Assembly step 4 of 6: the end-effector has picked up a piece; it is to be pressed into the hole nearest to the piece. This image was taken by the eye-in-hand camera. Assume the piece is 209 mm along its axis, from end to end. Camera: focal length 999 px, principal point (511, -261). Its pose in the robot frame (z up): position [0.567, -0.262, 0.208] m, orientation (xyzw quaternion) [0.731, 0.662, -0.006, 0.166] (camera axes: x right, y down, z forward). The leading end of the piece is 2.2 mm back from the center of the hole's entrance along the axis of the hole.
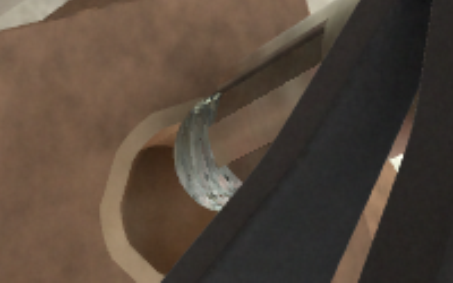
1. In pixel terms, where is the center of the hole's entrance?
(199, 195)
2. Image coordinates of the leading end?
(224, 152)
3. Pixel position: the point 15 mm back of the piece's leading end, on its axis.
(272, 127)
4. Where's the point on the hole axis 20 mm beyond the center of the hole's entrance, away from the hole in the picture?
(239, 178)
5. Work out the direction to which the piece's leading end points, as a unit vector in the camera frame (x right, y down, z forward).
[-0.63, 0.49, 0.61]
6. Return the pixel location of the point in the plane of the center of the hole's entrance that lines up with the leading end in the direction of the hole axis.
(220, 154)
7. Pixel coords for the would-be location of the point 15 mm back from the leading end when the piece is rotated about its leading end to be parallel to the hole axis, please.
(255, 137)
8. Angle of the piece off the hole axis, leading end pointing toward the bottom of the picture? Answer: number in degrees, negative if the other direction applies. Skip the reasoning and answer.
1
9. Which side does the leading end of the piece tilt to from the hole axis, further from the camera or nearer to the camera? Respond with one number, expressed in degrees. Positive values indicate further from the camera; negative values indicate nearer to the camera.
-11
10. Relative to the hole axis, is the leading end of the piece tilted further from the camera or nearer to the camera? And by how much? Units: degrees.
Nearer, 11°
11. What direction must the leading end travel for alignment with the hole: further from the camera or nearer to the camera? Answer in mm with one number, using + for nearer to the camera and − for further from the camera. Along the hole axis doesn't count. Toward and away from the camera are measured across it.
4.7
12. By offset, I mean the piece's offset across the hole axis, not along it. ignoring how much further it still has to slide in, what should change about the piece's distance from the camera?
make it closer
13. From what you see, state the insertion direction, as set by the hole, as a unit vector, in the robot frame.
[0.53, -0.70, -0.48]
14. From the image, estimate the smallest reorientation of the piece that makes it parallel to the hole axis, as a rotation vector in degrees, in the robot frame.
[9, 5, 3]
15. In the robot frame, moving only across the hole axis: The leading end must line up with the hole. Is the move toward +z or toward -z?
+z
